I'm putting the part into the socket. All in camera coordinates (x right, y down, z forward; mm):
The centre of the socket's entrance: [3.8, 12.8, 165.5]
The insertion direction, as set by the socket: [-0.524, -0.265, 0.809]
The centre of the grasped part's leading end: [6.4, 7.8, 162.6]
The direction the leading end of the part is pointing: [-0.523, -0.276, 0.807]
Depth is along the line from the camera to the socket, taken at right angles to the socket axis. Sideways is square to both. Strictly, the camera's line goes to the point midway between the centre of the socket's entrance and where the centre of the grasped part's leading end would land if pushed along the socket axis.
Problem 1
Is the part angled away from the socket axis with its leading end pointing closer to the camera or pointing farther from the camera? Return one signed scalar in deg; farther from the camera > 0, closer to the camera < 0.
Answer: 0

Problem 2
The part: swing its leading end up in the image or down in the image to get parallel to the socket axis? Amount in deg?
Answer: down, 1°

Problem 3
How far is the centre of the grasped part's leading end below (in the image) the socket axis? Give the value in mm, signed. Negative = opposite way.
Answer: -5.5
